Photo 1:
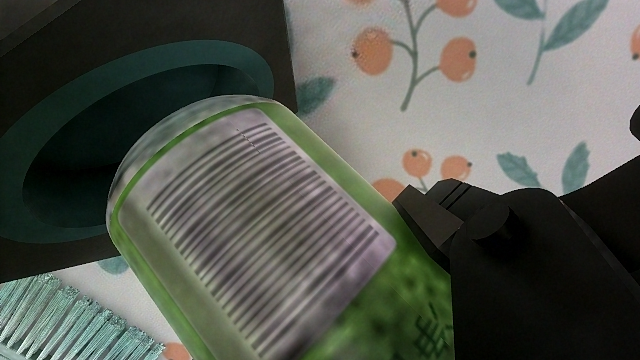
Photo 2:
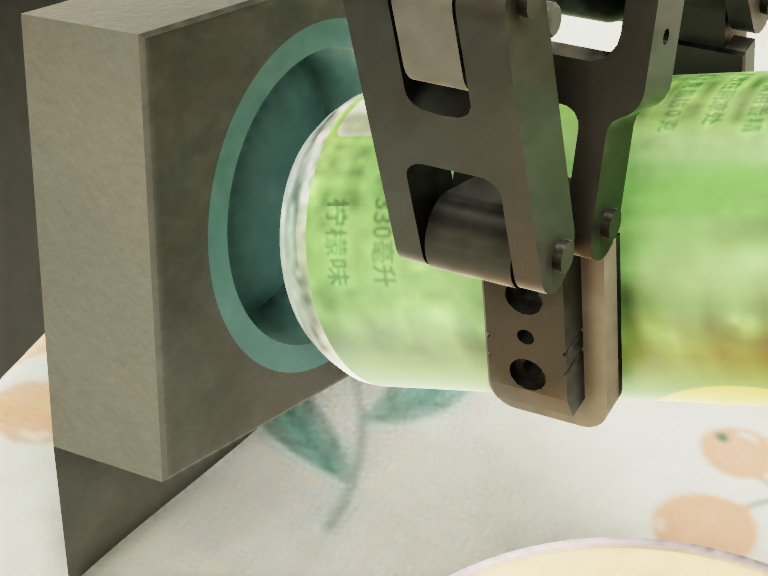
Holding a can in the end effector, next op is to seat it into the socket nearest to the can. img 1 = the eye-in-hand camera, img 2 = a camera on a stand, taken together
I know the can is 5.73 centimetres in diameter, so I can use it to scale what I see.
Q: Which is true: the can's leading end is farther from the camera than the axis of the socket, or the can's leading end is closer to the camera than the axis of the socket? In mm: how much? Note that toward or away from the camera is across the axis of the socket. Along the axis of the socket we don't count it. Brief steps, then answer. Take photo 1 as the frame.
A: Photo 1: leading end at x=206, y=163, socket at x=173, y=153
Photo 2: leading end at x=352, y=237, socket at x=322, y=197
Let g be the gap along the axis, d the offset away from photo 1's camera, and s the offset to the right in photo 1
s ≈ 5.0 mm
In photo 1 it looks 7.3 mm out along the axis: 0.9 g + 0.44 d - 0.02 s = 7.3
In photo 2 it looks 6.3 mm across the axis (down is positive): 0.98 d - 0.18 s = 6.3
Solving: g = 4.6 mm, d = 7.3 mm
=> farther, 7.3 mm
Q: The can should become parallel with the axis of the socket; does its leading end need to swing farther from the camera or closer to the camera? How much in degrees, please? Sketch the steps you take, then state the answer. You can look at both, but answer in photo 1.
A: If it were straight, the can would be seen about 69° from end-on
It's seen about 58° from end-on
Its back end leans 69 - 58 = 11° closer to the camera, so its leading end points farther from the camera
=> closer, 11°
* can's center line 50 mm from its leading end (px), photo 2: x=579, y=238
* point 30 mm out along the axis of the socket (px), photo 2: x=452, y=226
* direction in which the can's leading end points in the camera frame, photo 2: [-0.83, -0.02, 0.56]
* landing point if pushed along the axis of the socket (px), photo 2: x=333, y=233
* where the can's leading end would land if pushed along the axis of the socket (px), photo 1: x=196, y=152
